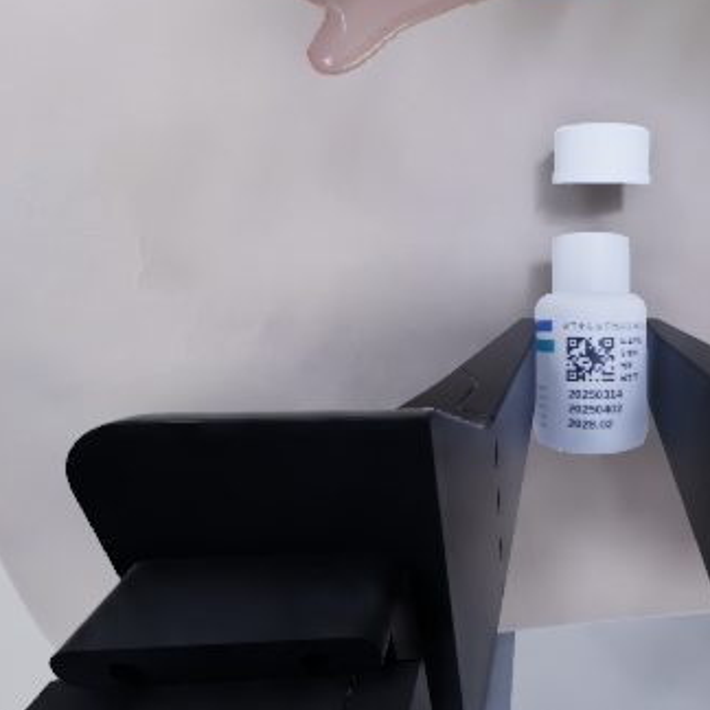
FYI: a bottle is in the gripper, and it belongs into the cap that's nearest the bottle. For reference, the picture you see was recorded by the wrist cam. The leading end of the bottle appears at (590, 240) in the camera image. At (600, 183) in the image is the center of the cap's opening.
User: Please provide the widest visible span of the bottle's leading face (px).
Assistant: 76 px
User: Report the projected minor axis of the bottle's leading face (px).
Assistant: 15 px
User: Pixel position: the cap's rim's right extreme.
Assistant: (642, 184)
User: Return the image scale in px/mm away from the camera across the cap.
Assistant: 0.1
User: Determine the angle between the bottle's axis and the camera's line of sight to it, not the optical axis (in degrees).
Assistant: 79°
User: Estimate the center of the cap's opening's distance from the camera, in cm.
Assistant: 11.5 cm
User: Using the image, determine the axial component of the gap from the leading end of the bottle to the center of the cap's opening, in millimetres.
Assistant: 13.9 mm
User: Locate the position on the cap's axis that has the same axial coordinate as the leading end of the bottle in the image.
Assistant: (599, 237)
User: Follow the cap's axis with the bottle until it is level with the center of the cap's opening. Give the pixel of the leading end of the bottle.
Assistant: (591, 182)
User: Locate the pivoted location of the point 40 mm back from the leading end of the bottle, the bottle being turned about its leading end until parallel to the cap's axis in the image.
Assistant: (588, 389)
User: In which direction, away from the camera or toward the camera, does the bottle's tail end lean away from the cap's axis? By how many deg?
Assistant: Toward, 17°
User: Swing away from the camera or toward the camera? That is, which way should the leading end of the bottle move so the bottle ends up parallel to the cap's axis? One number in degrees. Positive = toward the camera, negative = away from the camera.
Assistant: 17
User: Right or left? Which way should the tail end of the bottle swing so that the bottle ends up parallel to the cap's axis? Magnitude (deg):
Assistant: Left, 1°
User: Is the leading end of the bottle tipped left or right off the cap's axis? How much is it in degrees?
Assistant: Left, 1°
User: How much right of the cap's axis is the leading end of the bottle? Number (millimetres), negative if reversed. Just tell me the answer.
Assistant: -2.2
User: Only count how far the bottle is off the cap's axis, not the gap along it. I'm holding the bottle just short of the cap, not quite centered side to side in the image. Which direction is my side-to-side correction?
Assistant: Rightward.
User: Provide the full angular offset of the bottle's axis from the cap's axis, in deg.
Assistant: 17°
